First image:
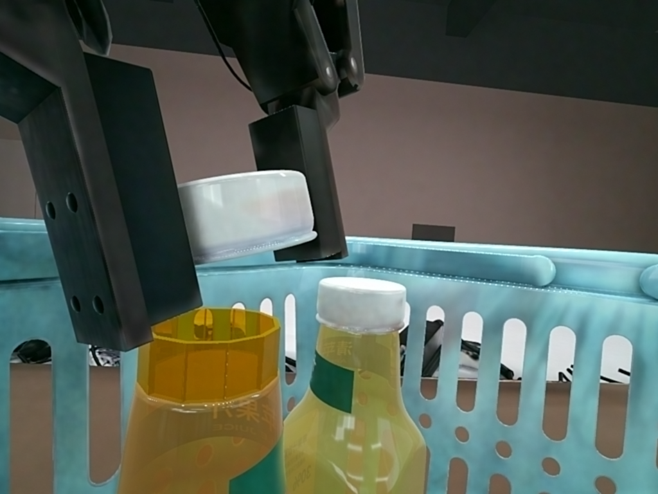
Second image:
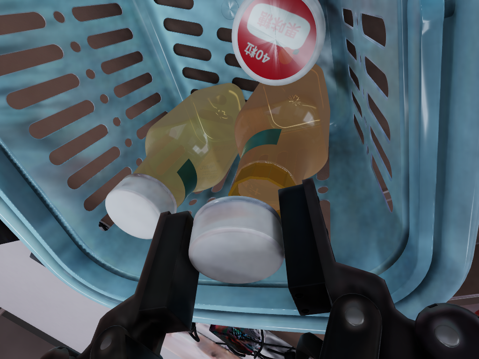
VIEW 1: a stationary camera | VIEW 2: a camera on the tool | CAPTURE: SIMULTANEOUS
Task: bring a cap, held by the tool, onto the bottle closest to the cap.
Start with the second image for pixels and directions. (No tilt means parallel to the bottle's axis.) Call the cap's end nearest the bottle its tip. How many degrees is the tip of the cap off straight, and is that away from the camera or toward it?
2°, toward the camera

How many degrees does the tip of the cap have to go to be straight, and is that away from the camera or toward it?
2°, away from the camera
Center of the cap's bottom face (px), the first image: (244, 250)
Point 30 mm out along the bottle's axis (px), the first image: (221, 203)
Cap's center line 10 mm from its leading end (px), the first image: (236, 212)
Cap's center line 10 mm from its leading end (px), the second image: (236, 245)
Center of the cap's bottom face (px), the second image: (237, 226)
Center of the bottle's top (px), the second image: (260, 204)
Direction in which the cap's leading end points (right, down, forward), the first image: [0.18, 0.98, 0.11]
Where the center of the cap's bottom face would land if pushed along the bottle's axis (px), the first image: (239, 320)
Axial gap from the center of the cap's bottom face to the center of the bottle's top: 18 mm

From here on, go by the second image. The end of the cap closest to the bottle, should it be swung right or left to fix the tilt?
It should be swung right.

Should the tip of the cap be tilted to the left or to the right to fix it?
The tip should be tilted to the right.
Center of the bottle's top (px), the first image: (215, 322)
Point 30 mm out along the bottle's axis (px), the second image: (244, 250)
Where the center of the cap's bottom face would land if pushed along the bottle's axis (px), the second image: (247, 201)

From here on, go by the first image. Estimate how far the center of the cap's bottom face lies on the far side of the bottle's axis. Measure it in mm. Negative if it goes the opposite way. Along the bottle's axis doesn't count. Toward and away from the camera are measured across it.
2
